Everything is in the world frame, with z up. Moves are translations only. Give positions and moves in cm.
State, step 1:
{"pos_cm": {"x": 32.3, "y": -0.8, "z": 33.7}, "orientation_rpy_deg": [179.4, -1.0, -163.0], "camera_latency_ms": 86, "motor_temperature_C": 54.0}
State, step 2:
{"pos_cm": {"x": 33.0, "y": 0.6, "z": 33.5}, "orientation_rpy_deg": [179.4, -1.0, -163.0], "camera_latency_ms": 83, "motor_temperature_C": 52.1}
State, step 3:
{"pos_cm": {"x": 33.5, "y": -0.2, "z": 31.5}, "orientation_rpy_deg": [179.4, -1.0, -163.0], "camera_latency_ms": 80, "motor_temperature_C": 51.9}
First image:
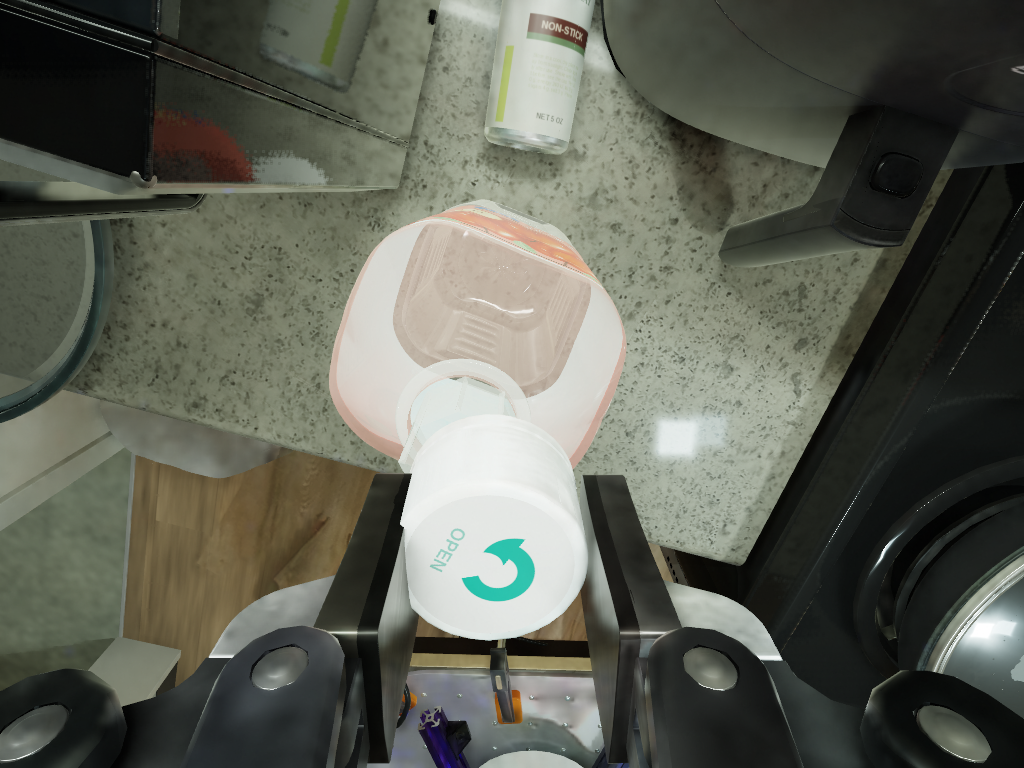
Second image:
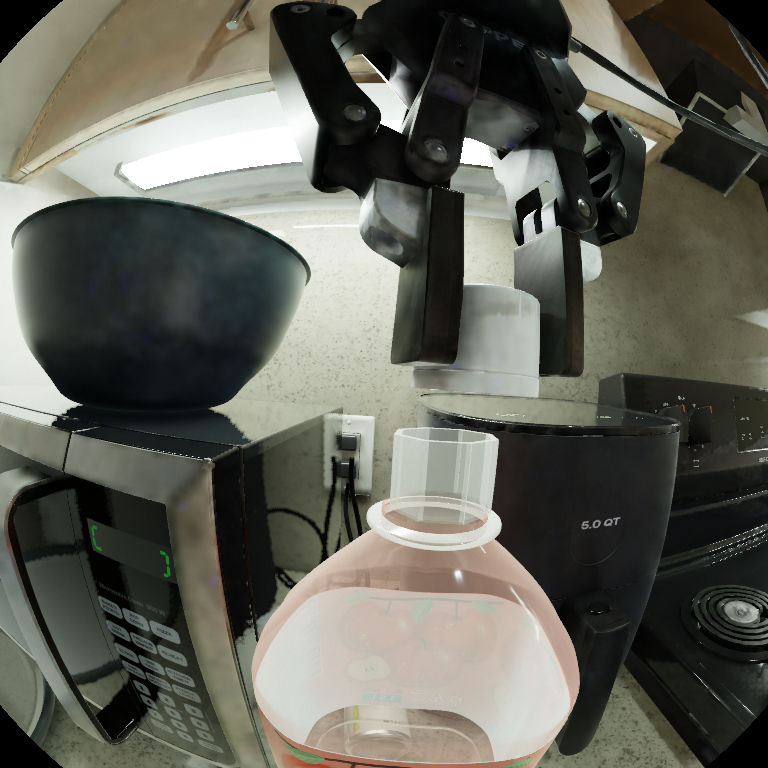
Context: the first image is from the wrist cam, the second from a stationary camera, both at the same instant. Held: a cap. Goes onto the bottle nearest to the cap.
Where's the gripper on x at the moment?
33.5 cm
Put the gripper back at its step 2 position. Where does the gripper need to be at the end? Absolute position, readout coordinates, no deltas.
{"x": 33.0, "y": 0.6, "z": 33.5}
